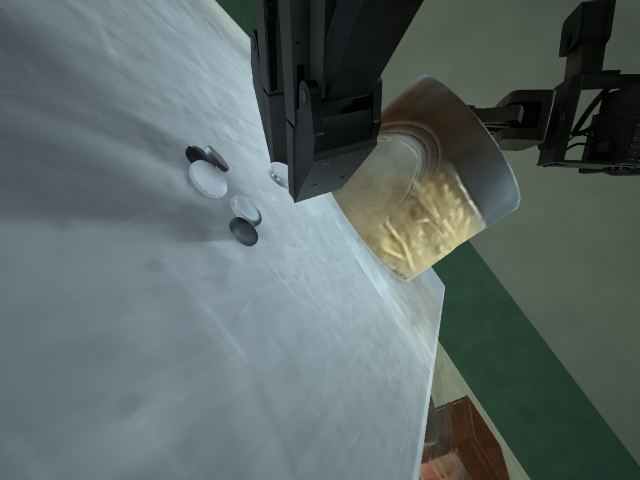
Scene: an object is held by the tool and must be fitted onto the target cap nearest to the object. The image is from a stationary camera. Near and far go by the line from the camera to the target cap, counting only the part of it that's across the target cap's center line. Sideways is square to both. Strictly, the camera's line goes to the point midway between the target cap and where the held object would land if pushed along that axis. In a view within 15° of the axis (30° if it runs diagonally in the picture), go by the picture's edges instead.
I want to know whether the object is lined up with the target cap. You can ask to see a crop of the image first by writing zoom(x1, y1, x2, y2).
zoom(220, 140, 340, 260)
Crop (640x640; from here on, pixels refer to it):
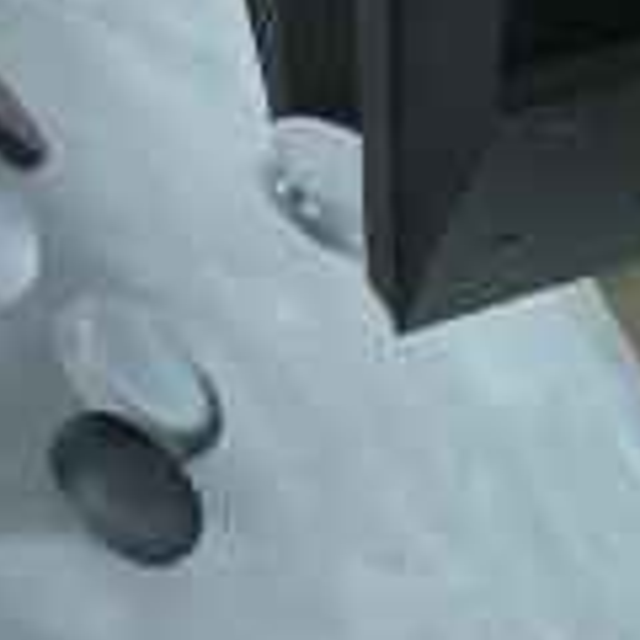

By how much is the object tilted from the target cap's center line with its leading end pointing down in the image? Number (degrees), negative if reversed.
15

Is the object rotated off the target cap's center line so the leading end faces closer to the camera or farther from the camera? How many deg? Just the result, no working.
10° farther

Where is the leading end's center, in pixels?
x=347, y=204

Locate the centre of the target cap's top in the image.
x=153, y=367

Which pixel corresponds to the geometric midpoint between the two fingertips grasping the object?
x=459, y=172

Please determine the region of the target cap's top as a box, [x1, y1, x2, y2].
[72, 288, 227, 448]

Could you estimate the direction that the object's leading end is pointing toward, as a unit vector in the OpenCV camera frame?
[-0.54, 0.65, 0.54]

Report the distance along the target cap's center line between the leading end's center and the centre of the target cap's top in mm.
25.9 mm

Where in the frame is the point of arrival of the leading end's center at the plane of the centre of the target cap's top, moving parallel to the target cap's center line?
x=159, y=369

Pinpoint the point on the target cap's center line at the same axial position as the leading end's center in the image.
x=341, y=201
